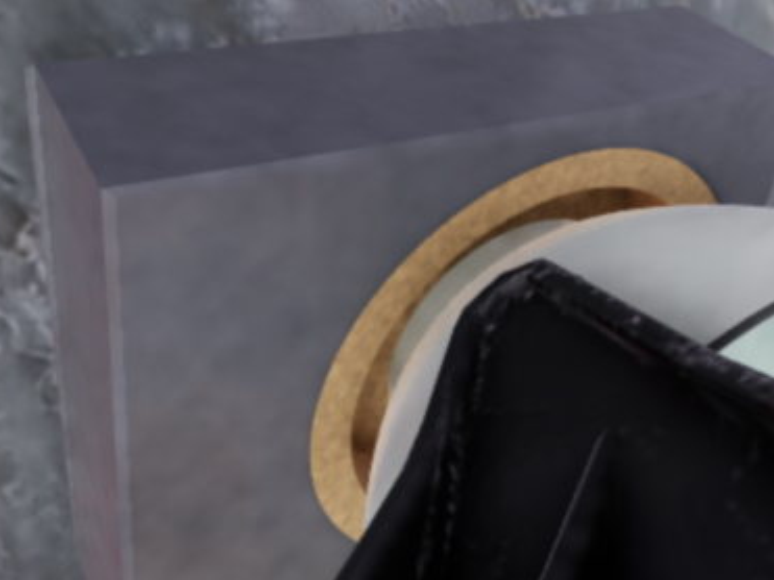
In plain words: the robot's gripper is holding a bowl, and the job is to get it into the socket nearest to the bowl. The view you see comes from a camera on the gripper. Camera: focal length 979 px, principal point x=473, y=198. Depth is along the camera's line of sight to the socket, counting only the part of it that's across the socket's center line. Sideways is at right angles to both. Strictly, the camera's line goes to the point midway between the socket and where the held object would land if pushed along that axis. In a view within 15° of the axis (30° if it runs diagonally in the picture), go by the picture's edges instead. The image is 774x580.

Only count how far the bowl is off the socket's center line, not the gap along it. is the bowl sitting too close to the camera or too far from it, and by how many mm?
too close to the camera, 17 mm
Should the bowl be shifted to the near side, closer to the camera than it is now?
No
